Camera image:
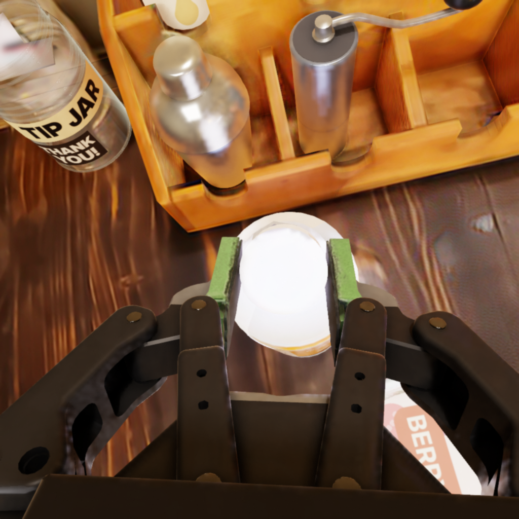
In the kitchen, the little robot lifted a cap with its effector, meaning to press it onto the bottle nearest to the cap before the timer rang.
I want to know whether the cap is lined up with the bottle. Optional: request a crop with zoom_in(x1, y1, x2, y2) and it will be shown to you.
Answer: zoom_in(210, 170, 380, 340)
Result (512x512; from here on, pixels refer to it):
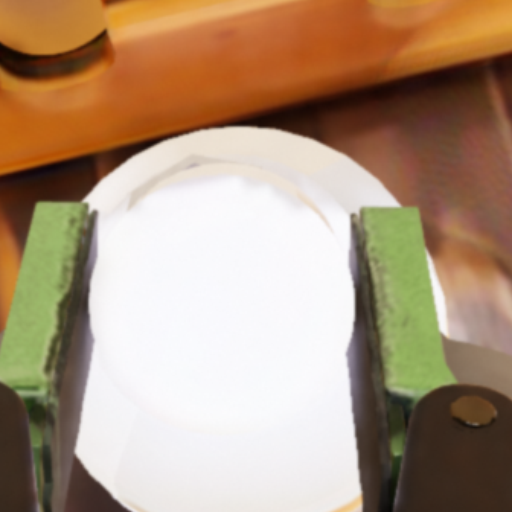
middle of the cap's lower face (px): (224, 281)
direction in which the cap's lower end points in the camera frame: [0.09, -0.16, 0.98]
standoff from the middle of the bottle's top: 7.4 mm
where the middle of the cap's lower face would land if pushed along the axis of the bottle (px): (229, 294)

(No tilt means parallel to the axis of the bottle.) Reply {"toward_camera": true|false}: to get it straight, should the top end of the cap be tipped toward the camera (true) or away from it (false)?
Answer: {"toward_camera": false}

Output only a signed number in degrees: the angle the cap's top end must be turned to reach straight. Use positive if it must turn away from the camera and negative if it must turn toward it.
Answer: 24

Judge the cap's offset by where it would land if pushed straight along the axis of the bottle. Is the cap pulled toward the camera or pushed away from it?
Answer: pulled
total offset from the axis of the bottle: 8.8 mm
